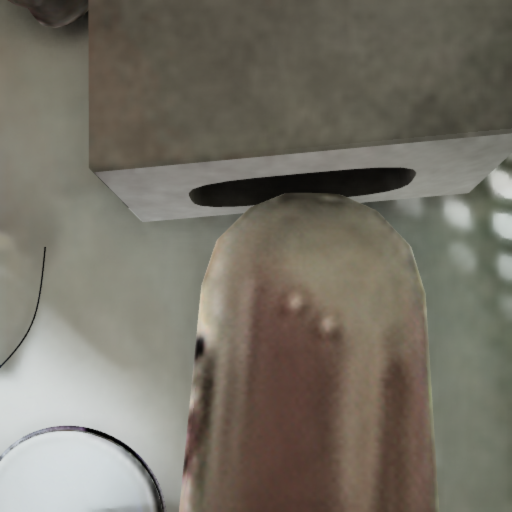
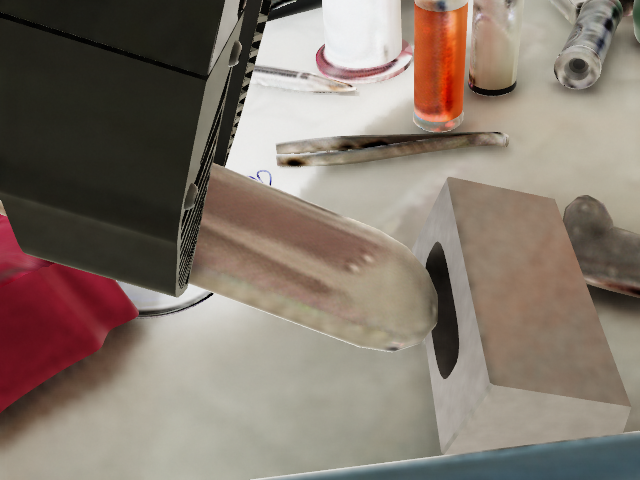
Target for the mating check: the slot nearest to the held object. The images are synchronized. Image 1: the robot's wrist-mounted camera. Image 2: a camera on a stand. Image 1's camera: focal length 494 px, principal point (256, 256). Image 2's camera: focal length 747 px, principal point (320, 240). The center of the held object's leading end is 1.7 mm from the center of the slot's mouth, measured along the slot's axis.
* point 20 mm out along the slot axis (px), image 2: (357, 291)
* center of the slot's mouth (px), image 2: (440, 306)
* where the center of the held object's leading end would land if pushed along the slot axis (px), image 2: (441, 311)
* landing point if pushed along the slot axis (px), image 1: (311, 187)
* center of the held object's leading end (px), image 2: (434, 310)
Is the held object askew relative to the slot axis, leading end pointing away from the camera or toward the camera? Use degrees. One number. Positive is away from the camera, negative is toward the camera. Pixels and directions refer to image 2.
1
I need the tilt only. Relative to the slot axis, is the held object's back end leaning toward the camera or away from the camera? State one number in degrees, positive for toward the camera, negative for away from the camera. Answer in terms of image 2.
1
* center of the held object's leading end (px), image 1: (312, 197)
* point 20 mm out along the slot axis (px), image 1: (313, 308)
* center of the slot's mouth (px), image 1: (301, 188)
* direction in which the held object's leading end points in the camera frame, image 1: [0.06, -0.94, 0.34]
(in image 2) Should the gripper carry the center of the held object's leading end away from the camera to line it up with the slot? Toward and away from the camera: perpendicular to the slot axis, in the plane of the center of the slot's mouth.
yes
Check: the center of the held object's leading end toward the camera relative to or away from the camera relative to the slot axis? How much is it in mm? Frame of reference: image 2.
toward, 1.4 mm
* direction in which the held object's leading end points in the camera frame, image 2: [0.91, 0.36, 0.18]
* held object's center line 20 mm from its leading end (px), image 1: (310, 316)
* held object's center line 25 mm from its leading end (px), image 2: (334, 271)
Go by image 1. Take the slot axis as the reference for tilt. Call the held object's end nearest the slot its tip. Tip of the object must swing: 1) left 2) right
1
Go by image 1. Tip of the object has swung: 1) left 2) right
2
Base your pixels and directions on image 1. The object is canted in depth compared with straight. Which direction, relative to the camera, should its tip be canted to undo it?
Toward the camera
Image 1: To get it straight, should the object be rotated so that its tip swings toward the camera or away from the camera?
Toward the camera
